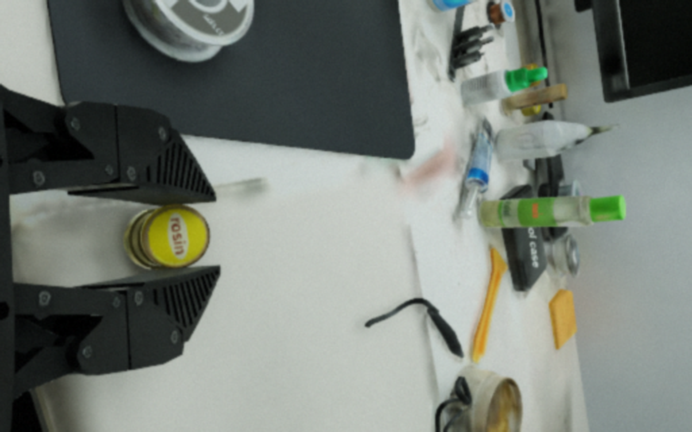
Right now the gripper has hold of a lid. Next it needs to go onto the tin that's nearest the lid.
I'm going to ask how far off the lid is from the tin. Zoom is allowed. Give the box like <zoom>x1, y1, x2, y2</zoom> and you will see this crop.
<zoom>90, 160, 230, 300</zoom>
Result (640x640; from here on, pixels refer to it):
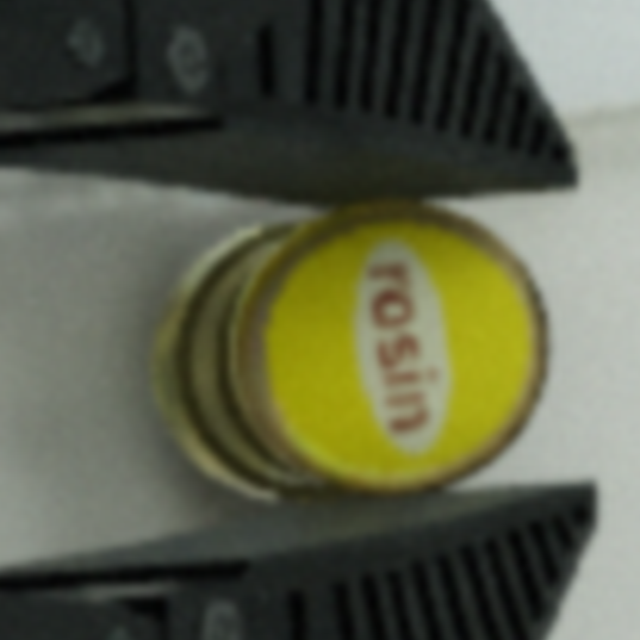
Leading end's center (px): (388, 349)
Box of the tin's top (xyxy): [215, 229, 470, 486]
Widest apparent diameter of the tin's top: 258 px
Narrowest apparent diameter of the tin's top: 252 px
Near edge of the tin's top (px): (214, 367)
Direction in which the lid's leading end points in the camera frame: [-0.49, 0.07, 0.87]
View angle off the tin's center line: 23°
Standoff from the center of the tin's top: 4.5 mm
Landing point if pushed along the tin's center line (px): (369, 350)
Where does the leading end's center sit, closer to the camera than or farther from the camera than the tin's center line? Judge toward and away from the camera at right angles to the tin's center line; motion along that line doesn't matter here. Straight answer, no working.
Farther
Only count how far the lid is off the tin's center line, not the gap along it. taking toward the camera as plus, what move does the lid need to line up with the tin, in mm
+2.3 mm
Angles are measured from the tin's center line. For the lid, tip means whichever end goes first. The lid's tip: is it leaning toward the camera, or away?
away
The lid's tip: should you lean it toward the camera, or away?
toward
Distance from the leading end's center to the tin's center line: 2.3 mm
